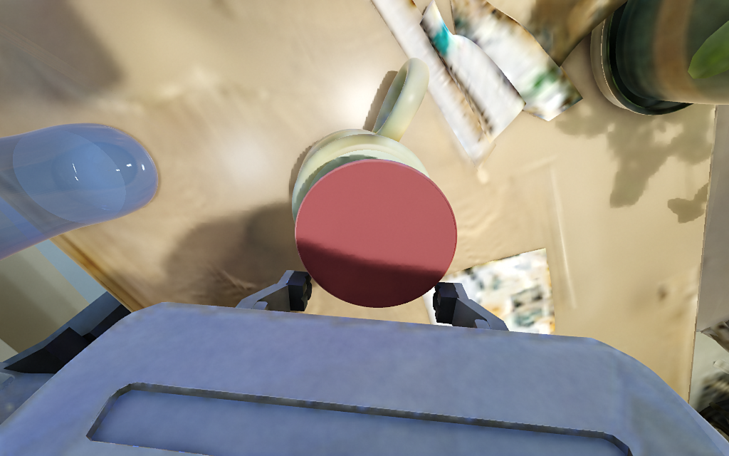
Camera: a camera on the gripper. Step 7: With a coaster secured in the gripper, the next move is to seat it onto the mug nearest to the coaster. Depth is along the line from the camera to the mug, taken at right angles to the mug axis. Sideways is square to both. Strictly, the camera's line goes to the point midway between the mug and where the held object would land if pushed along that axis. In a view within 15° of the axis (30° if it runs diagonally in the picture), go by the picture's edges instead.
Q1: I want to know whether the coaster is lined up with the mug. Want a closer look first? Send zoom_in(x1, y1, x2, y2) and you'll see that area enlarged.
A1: zoom_in(190, 50, 460, 320)
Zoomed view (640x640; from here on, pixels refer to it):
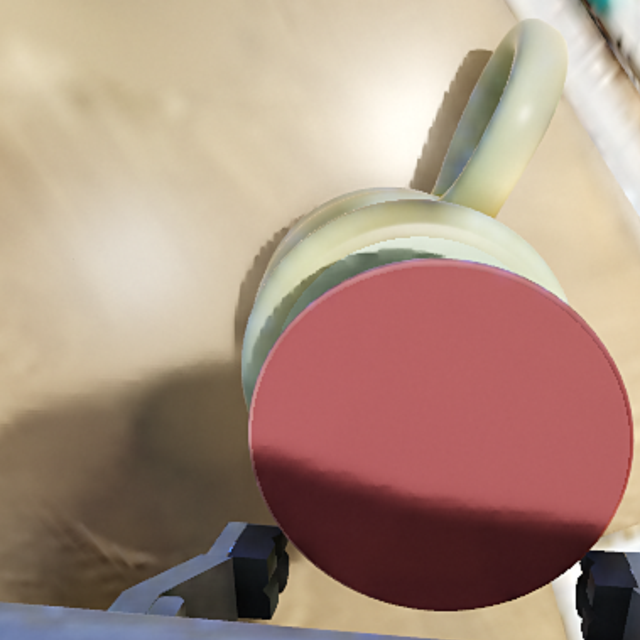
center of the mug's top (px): [417, 384]
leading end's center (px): [436, 450]
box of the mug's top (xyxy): [250, 212, 574, 524]
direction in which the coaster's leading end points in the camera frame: [0.08, -0.38, 0.92]
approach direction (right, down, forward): [-0.13, -0.38, 0.92]
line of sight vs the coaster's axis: 25 degrees
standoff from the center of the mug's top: 36 mm
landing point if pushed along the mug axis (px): [417, 398]

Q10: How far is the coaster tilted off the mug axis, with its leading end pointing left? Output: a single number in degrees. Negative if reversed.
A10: -11

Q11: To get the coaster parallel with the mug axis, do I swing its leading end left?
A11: yes

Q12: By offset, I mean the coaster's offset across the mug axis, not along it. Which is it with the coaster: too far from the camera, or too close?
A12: Too far from the camera, 4 mm.

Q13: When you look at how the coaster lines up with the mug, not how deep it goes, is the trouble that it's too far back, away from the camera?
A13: Yes
